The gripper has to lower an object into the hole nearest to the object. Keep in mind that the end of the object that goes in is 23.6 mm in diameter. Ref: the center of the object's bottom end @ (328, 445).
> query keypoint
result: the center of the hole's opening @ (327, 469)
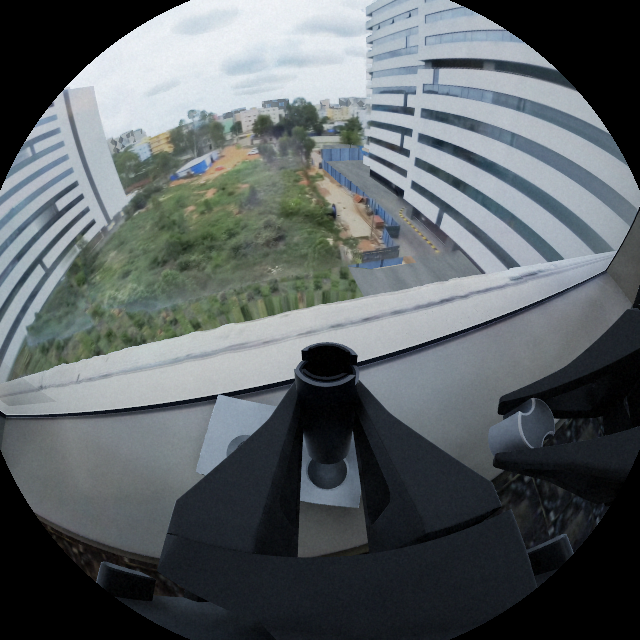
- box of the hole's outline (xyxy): [305, 449, 348, 489]
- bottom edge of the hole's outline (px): (327, 490)
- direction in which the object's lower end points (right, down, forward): [0.03, 0.85, 0.52]
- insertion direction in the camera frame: [0.03, 0.63, 0.78]
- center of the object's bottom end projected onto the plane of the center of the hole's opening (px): (328, 448)
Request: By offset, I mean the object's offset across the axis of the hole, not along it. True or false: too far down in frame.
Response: False
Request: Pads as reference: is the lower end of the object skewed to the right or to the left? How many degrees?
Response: 0°
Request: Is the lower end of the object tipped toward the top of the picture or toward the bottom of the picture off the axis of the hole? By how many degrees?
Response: 20° down
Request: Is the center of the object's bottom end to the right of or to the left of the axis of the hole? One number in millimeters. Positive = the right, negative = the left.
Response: 0.5
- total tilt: 20°
